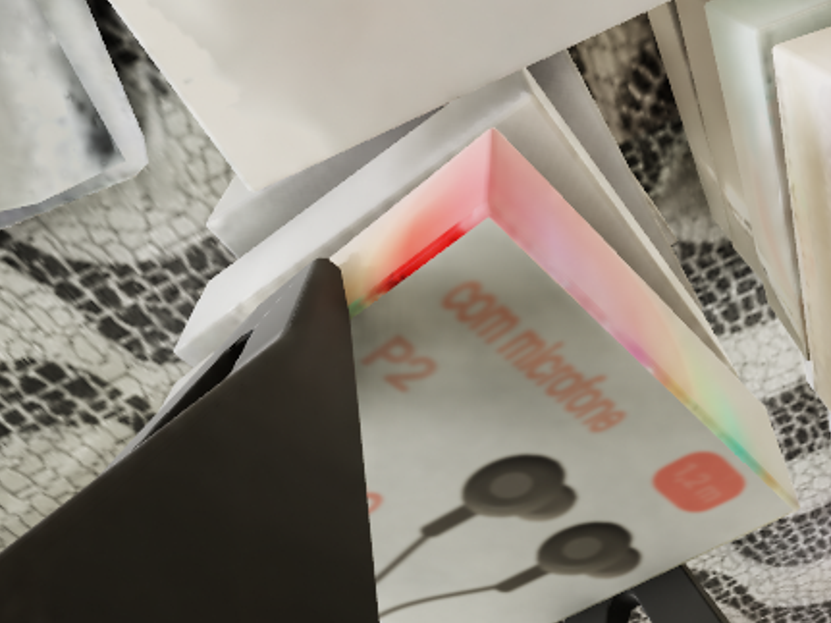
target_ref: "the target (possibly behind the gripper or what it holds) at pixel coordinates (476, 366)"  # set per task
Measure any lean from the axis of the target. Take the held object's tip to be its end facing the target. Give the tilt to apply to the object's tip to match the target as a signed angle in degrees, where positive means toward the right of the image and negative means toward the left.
-6.1°
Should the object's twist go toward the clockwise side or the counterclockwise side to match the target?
clockwise
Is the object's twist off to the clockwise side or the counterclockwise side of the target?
counterclockwise
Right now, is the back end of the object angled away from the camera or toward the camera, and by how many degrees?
Away from the camera, 4.5 degrees
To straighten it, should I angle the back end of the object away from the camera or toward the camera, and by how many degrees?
Toward the camera, 4.5 degrees
